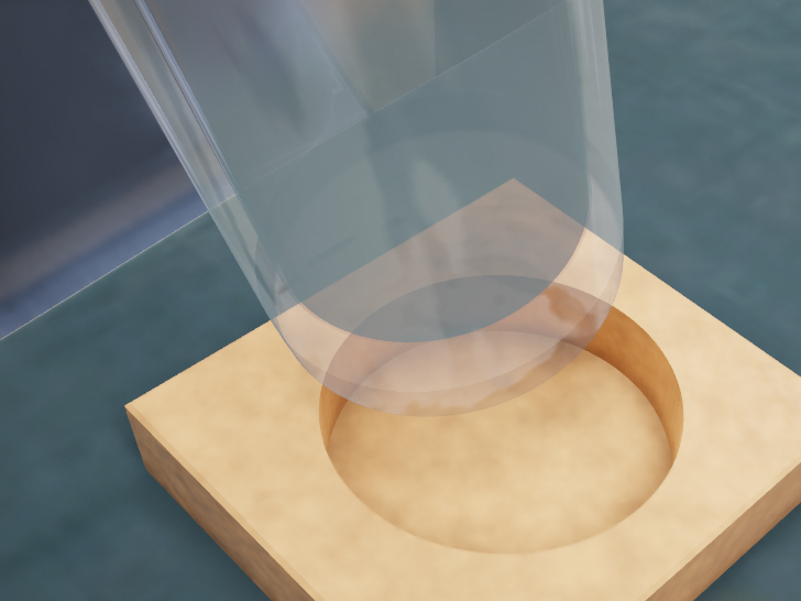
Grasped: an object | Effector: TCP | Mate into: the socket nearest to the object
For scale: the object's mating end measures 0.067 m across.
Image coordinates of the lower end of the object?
(447, 264)
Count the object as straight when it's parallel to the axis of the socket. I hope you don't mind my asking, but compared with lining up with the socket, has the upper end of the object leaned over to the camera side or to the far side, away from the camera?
Camera side
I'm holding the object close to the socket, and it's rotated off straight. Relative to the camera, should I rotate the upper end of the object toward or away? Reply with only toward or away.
away
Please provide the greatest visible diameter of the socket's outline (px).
364
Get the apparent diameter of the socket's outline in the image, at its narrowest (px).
278
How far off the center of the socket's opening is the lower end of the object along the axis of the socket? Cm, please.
1.9 cm
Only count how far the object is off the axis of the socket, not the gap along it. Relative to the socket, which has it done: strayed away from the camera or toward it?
away
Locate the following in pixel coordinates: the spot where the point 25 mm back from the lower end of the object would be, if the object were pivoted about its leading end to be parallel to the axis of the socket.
(445, 156)
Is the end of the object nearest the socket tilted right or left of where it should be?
right
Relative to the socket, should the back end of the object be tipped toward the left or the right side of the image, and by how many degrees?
Toward the right side, 10 degrees
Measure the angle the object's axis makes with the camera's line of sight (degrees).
39
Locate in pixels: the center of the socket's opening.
(502, 400)
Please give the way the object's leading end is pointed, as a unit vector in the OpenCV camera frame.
[0.12, 0.49, 0.87]
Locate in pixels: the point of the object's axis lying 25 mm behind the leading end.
(419, 175)
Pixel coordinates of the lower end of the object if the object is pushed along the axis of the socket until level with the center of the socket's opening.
(448, 334)
